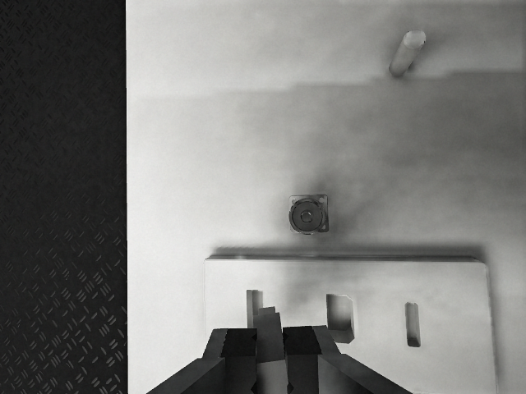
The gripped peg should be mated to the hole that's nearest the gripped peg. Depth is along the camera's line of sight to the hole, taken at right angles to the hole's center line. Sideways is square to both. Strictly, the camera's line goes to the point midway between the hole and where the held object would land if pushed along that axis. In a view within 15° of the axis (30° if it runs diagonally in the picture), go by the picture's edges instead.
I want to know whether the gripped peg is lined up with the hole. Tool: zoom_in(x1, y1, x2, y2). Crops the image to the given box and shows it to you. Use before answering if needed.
zoom_in(190, 254, 330, 394)
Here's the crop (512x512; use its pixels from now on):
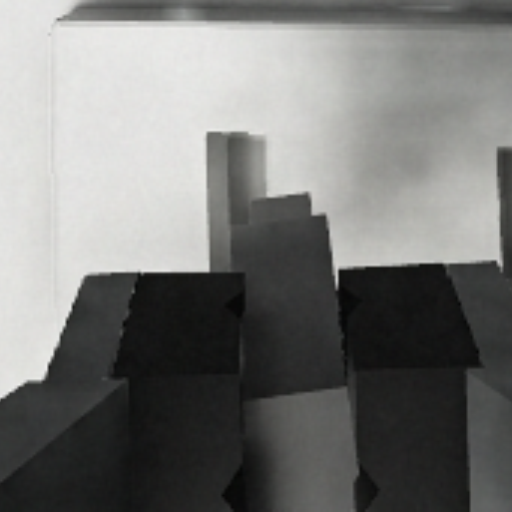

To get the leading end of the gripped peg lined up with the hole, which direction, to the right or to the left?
left

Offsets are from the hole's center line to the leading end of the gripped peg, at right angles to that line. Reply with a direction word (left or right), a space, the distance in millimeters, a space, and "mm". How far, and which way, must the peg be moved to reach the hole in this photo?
left 8.5 mm

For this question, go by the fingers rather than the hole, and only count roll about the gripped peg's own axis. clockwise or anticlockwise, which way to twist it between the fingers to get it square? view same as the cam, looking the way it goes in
clockwise

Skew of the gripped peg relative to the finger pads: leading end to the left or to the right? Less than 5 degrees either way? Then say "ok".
ok

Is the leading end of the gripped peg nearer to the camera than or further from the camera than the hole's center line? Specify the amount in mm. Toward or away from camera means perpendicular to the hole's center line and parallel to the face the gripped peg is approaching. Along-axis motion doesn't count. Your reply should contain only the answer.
nearer, 4.2 mm

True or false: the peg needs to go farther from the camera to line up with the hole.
True

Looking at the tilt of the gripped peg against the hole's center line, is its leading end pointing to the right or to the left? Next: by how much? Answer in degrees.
left, 11 degrees

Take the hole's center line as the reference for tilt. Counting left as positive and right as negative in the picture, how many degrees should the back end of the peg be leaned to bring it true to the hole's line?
11°

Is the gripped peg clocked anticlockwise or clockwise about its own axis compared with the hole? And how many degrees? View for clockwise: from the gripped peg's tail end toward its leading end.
anticlockwise, 6 degrees

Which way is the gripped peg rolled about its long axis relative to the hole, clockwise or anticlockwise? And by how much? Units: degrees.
anticlockwise, 6 degrees
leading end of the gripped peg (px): (291, 281)
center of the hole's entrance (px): (237, 217)
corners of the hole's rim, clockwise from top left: (205, 131), (266, 134), (271, 304), (210, 299)
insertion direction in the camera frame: [0.22, 0.04, 0.97]
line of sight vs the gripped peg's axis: 28 degrees
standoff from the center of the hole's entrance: 14.1 mm
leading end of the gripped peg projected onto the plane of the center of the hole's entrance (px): (313, 223)
